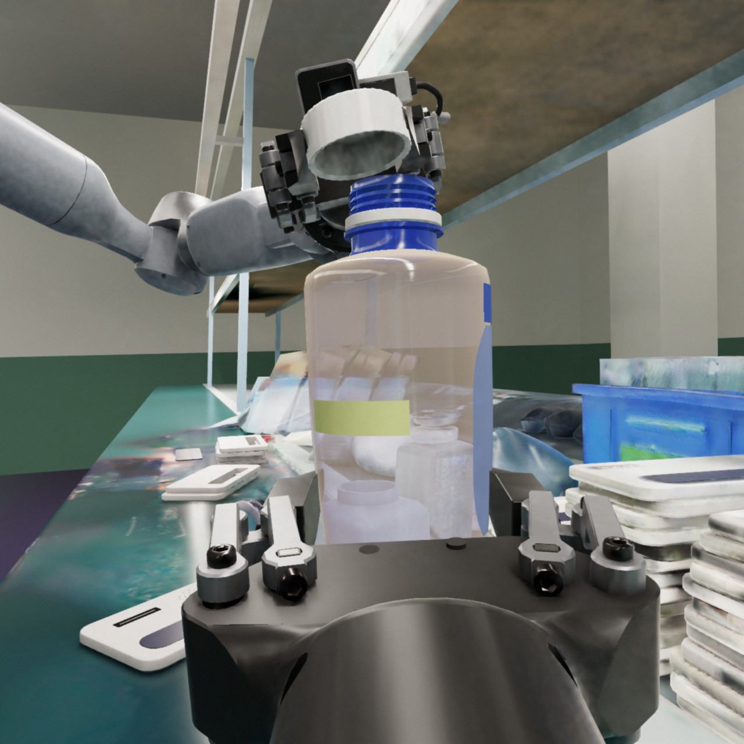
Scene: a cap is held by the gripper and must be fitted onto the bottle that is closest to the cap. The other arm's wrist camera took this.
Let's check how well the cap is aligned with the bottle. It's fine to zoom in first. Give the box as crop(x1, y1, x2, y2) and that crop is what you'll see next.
crop(210, 0, 490, 280)
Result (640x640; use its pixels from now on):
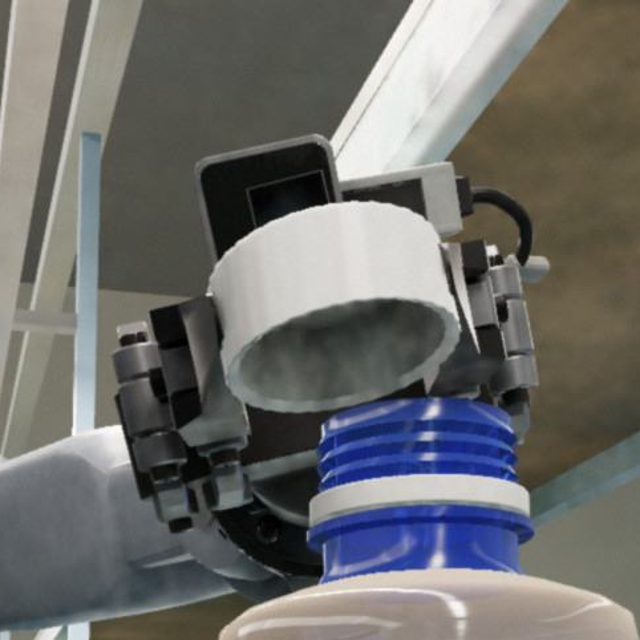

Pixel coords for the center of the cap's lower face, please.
(343, 359)

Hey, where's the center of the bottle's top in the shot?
(416, 425)

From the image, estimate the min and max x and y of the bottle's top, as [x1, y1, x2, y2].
[321, 396, 511, 450]

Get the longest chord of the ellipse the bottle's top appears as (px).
189

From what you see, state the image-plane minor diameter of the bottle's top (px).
53

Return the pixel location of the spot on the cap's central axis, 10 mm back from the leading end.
(330, 298)

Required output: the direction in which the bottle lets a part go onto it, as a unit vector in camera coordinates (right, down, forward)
[0.03, 1.00, 0.03]

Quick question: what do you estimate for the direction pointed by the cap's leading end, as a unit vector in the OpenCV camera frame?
[0.21, 0.97, -0.08]

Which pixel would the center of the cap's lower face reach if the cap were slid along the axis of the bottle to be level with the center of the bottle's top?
(345, 415)

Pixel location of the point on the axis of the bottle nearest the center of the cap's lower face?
(415, 371)

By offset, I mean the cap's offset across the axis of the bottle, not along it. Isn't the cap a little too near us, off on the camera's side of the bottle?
Yes

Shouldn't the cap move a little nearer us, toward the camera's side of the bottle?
No

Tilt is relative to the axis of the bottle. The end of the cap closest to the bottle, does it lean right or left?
It leans right.

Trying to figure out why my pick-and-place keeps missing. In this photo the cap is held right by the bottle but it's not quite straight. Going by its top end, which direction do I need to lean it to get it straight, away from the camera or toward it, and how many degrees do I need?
Toward the camera, 6°

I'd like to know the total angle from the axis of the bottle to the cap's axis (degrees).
12
